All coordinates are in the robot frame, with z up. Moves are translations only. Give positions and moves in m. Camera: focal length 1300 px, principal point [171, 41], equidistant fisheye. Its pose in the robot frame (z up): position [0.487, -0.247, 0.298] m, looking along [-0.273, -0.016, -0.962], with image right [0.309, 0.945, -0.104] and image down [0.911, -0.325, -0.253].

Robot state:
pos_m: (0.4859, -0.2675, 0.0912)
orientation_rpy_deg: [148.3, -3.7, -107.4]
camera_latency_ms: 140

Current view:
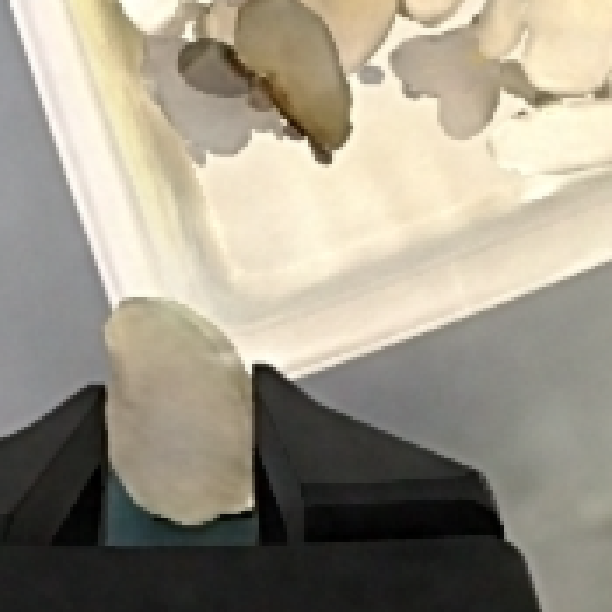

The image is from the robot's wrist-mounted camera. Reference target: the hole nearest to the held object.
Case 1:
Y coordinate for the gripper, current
-0.2675
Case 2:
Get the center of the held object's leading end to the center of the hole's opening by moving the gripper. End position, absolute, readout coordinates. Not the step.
(0.4862, -0.2623, 0.0882)
